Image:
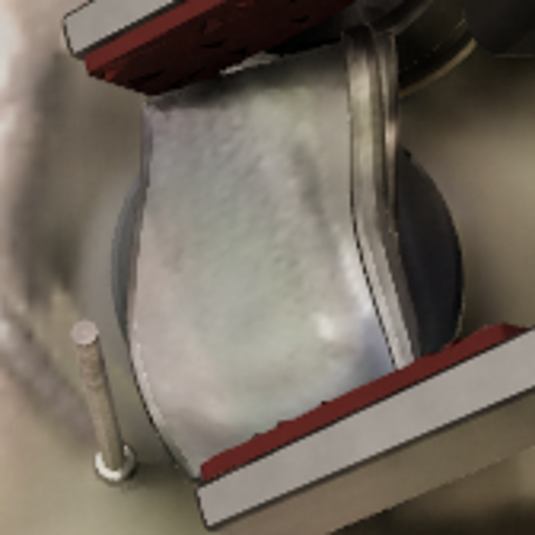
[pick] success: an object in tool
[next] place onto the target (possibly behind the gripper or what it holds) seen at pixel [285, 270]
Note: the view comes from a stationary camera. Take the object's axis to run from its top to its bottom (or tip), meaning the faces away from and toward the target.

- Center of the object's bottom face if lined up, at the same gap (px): (283, 256)
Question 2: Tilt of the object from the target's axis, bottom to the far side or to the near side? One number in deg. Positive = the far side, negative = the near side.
0
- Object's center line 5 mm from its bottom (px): (266, 247)
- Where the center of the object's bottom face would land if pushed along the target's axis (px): (269, 276)
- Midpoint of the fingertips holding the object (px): (182, 278)
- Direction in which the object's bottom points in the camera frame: [0.06, 0.32, 0.95]
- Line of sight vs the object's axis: 19°
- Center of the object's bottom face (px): (267, 262)
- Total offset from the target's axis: 1.8 mm
